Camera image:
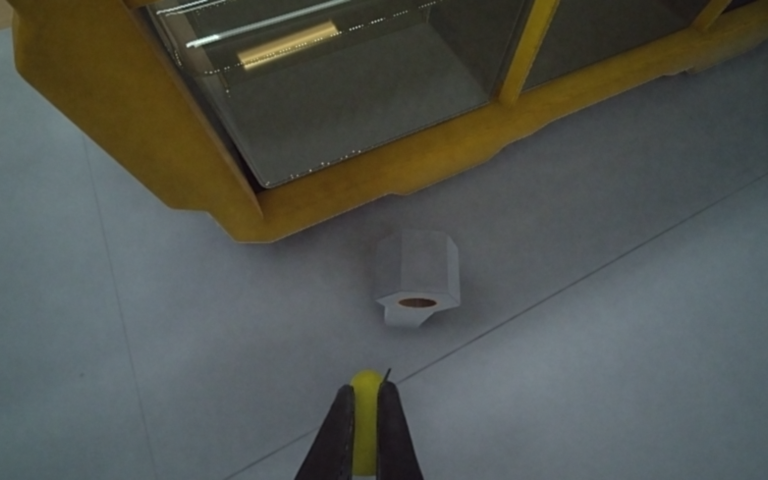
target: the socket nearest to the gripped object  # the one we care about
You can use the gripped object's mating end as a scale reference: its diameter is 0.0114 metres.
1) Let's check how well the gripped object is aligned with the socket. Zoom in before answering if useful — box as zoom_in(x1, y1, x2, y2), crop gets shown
zoom_in(260, 220, 520, 480)
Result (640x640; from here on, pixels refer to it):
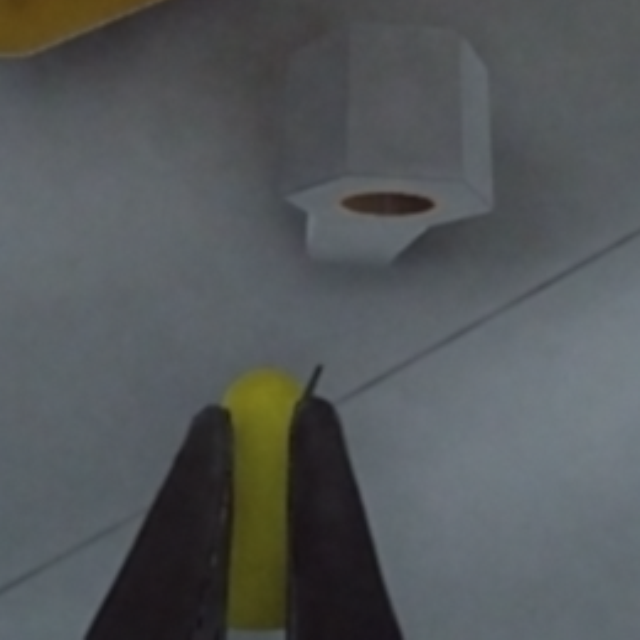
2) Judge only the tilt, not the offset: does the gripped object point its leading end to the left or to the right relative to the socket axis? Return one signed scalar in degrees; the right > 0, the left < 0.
0
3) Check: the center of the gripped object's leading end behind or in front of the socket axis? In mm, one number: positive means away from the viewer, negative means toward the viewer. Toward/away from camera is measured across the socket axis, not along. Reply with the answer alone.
-3.6
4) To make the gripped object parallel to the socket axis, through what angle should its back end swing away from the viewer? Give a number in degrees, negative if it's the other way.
-7
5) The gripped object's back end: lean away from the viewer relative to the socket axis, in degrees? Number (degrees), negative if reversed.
7
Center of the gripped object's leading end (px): [268, 369]
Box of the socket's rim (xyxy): [340, 192, 435, 216]
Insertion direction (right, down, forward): [0.04, -0.91, 0.41]
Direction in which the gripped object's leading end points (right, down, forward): [0.04, -0.95, 0.30]
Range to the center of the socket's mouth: 11.6 cm
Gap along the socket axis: 20.9 mm
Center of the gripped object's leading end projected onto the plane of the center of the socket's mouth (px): [277, 193]
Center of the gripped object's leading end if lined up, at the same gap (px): [387, 376]
